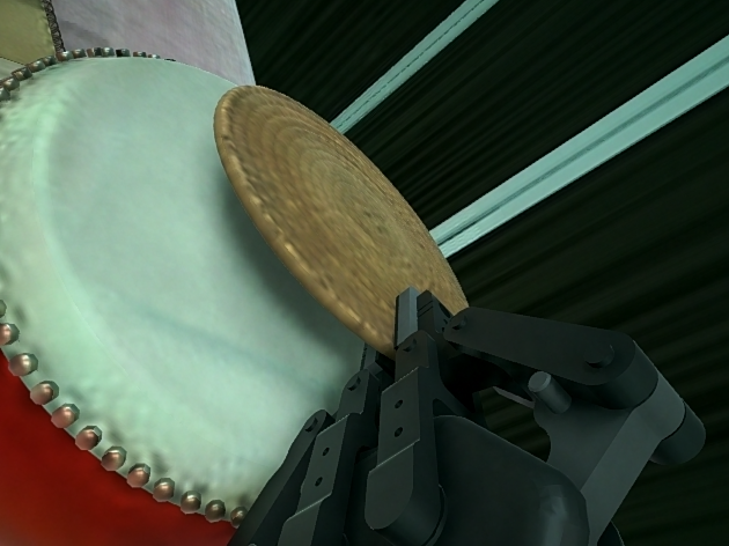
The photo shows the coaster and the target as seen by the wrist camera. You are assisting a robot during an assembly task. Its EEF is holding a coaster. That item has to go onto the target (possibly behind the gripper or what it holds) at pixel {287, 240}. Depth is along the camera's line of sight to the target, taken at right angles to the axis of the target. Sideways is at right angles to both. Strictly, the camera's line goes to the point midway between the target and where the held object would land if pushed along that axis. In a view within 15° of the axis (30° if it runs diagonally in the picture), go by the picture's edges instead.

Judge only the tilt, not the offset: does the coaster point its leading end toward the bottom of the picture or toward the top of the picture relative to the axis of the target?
down
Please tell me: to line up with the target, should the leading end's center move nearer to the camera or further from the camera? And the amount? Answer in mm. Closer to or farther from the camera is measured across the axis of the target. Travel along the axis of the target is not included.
20.8 mm nearer
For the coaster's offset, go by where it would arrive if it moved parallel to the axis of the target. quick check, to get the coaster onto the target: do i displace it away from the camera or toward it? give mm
toward the camera, 20.8 mm
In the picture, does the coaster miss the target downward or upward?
It misses downward in the picture.
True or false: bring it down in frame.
False
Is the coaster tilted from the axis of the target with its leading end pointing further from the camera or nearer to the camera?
nearer
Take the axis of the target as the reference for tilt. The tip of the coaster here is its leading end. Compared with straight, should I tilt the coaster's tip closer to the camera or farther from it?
Farther from the camera.
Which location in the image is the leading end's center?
(359, 224)
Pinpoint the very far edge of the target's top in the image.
(359, 191)
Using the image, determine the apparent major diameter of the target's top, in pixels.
485
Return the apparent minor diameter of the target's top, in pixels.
290
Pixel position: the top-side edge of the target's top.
(143, 55)
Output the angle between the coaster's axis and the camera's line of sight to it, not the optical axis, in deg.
71
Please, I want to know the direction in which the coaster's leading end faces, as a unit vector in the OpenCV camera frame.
[-0.73, 0.58, 0.37]
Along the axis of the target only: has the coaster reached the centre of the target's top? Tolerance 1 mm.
no
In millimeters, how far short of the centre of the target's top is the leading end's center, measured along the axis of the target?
22.0 mm
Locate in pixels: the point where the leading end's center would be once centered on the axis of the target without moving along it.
(322, 212)
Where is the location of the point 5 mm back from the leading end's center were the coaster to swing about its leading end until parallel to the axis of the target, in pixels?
(367, 218)
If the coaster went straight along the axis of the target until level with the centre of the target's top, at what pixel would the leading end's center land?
(325, 249)
